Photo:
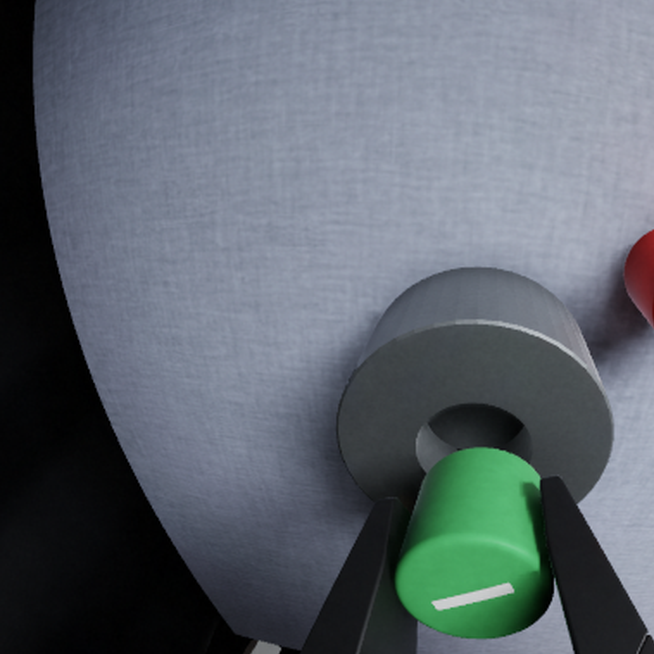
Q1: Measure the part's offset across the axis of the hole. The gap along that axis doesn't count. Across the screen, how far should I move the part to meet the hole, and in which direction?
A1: 2.6 mm to the left

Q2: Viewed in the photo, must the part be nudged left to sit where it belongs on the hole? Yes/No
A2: Yes

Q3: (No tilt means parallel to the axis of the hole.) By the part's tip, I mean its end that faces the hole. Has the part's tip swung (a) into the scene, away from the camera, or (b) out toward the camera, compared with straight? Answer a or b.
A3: a

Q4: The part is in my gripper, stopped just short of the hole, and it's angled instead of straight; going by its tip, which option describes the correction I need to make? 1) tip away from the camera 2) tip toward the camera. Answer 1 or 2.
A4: 2

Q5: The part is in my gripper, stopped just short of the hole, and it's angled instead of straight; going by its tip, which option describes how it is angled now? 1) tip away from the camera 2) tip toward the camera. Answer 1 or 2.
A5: 1

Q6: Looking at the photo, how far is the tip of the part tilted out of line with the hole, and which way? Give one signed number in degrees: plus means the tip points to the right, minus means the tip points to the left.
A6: 3°

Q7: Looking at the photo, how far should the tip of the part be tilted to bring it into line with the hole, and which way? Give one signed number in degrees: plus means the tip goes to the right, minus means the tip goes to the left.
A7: -3°

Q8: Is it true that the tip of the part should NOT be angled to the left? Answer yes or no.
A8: no
